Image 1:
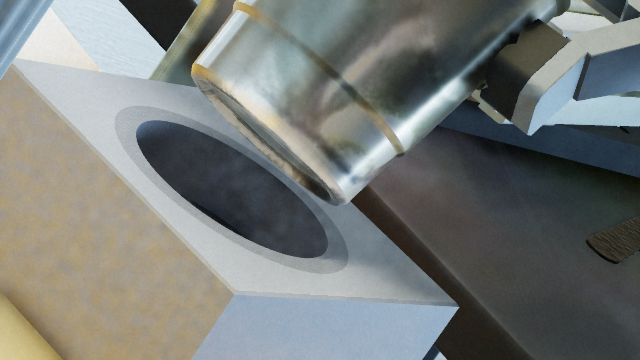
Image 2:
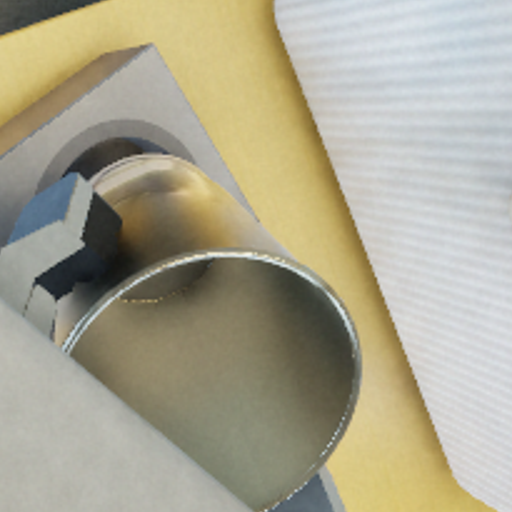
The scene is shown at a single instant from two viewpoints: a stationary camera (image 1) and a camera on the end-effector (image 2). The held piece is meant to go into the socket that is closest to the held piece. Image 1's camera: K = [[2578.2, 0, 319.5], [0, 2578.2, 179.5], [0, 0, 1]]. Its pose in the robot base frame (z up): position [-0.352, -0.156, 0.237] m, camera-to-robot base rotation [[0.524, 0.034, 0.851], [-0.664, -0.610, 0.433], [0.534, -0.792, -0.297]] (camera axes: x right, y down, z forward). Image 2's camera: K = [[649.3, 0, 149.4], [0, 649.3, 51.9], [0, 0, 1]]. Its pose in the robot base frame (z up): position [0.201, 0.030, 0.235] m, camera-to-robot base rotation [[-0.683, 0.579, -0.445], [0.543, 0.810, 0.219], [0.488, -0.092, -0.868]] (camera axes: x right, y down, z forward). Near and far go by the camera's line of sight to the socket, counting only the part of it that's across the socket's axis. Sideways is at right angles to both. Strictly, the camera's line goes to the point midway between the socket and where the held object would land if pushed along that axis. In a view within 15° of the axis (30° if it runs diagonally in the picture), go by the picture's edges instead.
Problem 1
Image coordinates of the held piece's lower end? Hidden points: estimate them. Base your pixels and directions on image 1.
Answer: (263, 140)
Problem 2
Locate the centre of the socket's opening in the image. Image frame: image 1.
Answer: (232, 188)
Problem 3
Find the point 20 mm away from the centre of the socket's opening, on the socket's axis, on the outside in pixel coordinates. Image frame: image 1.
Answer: (278, 118)
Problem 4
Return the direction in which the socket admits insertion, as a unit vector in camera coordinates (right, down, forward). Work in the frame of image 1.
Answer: [-0.53, 0.79, 0.30]
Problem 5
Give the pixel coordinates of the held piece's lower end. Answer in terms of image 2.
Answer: (145, 226)
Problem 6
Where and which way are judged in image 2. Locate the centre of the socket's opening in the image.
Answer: (125, 219)
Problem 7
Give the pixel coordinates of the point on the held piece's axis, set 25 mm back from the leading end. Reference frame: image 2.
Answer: (162, 271)
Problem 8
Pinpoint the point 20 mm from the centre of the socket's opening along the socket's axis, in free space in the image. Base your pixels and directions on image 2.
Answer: (157, 228)
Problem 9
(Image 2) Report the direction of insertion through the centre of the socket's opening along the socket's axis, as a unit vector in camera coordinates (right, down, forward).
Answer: [-0.49, 0.09, 0.87]
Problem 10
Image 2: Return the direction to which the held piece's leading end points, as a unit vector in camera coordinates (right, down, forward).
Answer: [-0.18, -0.21, 0.96]
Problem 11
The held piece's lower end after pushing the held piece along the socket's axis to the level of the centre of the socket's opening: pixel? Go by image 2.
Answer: (125, 220)
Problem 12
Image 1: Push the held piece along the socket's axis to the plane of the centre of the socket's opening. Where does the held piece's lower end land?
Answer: (233, 187)
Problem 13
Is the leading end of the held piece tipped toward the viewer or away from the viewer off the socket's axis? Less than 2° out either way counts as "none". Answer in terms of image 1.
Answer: Toward
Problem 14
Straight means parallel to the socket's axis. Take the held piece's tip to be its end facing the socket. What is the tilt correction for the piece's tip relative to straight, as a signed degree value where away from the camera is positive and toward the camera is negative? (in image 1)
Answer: +24°
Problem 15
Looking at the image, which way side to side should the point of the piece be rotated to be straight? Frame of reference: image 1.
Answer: Right
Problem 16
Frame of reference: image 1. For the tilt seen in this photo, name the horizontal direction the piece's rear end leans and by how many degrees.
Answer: Right, 9°
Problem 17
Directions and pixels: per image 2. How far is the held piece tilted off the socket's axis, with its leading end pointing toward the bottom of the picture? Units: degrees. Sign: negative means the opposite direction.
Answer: -23
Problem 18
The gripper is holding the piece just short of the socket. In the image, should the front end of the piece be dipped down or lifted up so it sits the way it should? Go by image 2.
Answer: down
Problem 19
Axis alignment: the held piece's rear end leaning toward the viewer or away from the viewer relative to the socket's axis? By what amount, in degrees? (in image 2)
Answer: 11° toward
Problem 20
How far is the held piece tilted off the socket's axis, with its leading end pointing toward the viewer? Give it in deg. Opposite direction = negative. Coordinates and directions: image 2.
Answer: -11
